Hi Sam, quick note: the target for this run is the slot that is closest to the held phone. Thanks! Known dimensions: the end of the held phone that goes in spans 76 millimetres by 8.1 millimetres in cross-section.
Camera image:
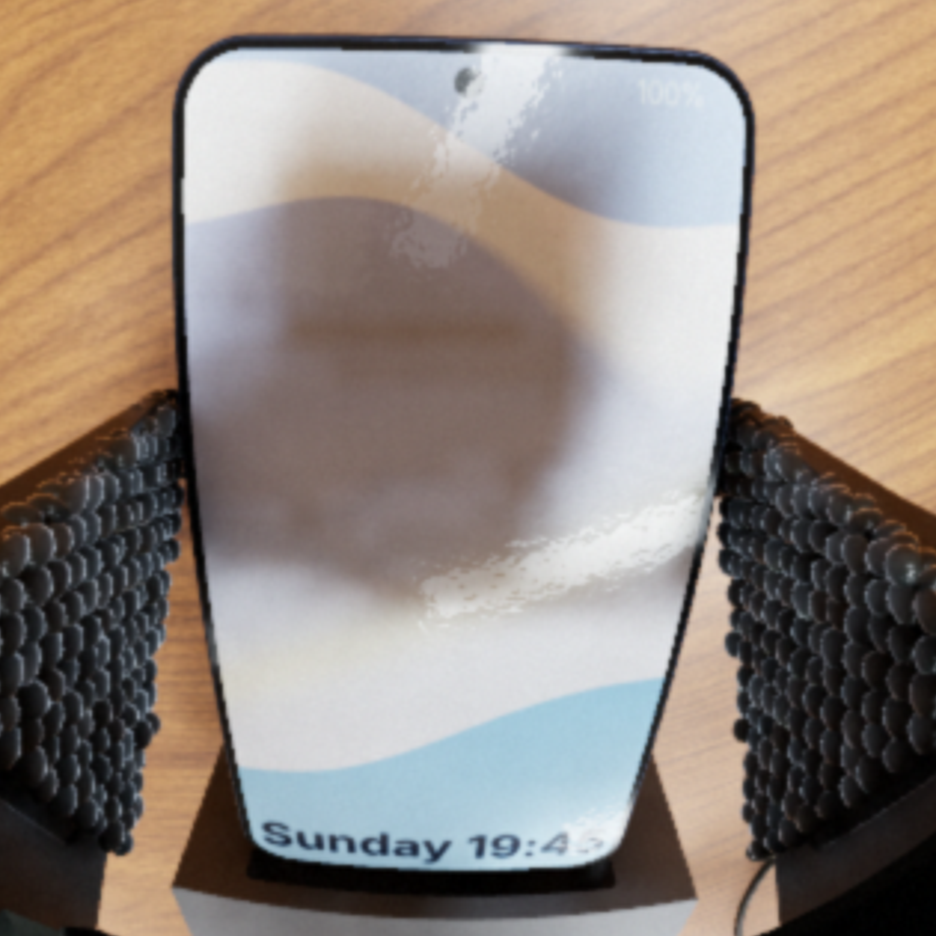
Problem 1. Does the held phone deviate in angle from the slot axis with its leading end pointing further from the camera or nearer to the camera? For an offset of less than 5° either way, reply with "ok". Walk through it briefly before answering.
Leading end at x=431, y=859
50 mm back along its center line: x=440, y=716
If it were straight, that would be at x=440, y=715
The difference has a component of 0.9 px nearer to the camera
At about 3.92 px/mm, that's 0.9 / 3.92 = 0.2 mm
Its tail end leans asin(0.2 / 50) = 0° that way
Answer: ok

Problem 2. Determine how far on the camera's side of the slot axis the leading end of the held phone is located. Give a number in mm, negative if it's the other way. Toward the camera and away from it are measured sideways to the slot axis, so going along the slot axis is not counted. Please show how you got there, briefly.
Leading end at x=431, y=859, slot at x=431, y=880
Gap along the axis ≈ 4.0 mm
Pushed straight in, it lands at x=431, y=868
Its miss has a component of 12.0 px further from the camera
Scale that way ≈ 3.52 px/mm
Offset = 12.0 / 3.52 = 3.4 mm
Answer: -3.4

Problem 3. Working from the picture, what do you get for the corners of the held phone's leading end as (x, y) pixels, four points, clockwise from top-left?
x=276, y=833, x=586, y=840, x=591, y=868, x=270, y=860

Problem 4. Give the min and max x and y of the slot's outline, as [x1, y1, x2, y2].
[244, 847, 617, 887]

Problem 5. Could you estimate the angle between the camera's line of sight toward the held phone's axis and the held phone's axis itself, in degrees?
32°

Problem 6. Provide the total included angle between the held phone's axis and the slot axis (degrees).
0°
